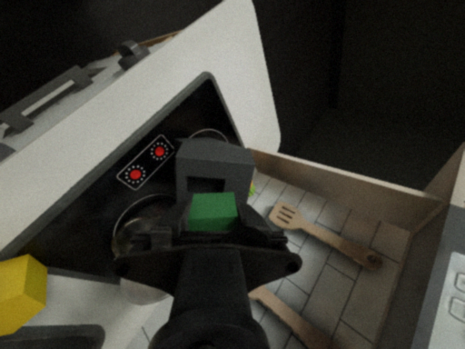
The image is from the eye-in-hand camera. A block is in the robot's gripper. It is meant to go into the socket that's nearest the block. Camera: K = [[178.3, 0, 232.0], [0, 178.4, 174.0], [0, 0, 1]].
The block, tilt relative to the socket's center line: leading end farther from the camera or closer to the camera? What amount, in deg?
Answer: 5 degrees farther
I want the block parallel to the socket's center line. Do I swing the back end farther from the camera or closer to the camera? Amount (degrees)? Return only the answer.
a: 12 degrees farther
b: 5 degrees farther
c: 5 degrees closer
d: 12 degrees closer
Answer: b
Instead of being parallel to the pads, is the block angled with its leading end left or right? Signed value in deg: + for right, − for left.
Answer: 0
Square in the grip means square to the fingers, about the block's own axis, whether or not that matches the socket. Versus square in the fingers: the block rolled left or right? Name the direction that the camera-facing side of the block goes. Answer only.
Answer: Left
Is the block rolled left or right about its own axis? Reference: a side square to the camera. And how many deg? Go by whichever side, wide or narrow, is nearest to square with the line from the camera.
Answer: 4 degrees left
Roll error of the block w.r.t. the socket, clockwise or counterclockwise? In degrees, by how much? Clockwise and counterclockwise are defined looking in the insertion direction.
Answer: 8 degrees counterclockwise
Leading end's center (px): (214, 204)
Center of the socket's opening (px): (204, 189)
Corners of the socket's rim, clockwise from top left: (184, 175), (225, 179), (222, 202), (184, 199)
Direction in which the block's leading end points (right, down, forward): [-0.08, -0.41, 0.91]
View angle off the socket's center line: 35 degrees
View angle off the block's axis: 34 degrees
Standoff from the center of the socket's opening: 25.3 mm
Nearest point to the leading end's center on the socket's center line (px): (202, 204)
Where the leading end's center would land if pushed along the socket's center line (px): (214, 189)
